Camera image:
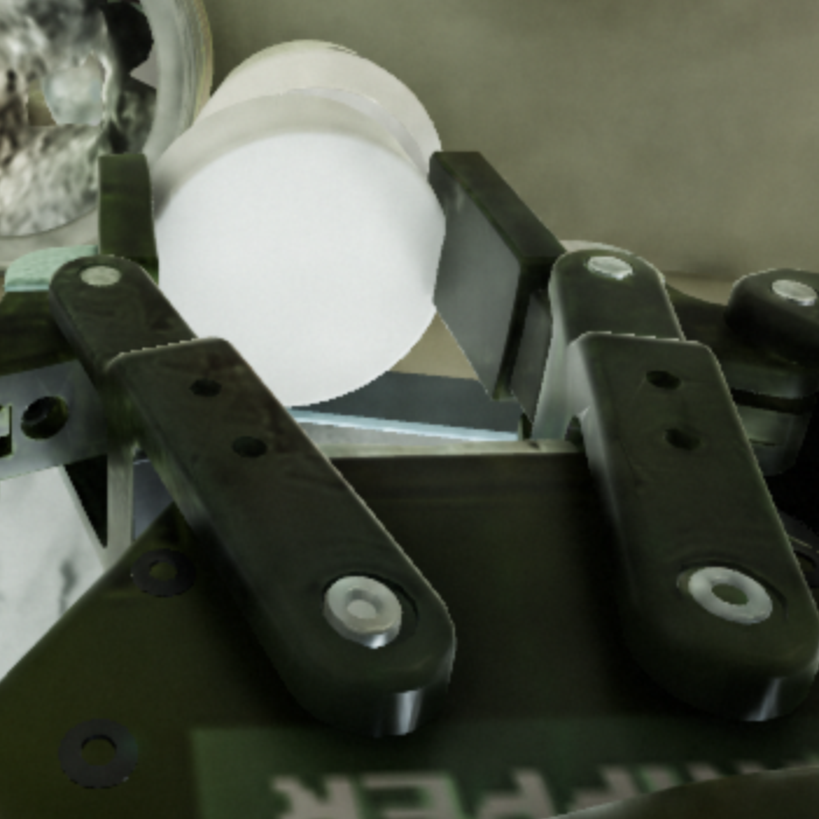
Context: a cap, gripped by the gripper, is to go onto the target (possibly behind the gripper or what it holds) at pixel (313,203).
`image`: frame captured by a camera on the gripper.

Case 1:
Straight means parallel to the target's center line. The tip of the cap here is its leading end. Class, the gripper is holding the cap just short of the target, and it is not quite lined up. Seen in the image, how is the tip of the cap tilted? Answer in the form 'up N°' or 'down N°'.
up 13.7°
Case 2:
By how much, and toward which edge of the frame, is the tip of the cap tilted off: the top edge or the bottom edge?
13.7° toward the top edge
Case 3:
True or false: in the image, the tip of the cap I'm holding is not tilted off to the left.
False
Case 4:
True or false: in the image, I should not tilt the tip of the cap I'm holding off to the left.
True
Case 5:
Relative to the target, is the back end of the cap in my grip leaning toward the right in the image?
Yes
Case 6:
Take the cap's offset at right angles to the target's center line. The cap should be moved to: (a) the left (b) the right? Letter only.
b
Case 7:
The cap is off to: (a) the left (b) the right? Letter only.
a
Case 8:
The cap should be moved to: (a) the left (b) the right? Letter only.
b
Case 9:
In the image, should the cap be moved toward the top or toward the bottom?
Top
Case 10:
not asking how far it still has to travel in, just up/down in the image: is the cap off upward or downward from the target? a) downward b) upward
a
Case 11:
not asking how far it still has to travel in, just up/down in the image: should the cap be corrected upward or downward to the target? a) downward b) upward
b
